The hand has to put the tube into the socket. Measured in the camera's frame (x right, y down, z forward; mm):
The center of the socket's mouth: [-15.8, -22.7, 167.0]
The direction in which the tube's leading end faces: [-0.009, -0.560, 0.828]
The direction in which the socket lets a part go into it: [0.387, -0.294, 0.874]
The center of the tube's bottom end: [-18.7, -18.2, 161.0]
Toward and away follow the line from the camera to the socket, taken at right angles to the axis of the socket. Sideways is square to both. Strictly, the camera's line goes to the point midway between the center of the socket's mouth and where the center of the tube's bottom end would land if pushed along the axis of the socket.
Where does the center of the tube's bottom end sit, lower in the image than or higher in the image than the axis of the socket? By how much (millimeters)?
2.1 mm lower
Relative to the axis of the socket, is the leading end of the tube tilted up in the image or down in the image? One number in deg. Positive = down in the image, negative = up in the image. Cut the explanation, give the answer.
-23
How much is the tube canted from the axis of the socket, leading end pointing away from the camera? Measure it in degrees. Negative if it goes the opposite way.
16
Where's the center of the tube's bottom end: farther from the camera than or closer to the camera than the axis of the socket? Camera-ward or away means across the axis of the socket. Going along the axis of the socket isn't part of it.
Farther
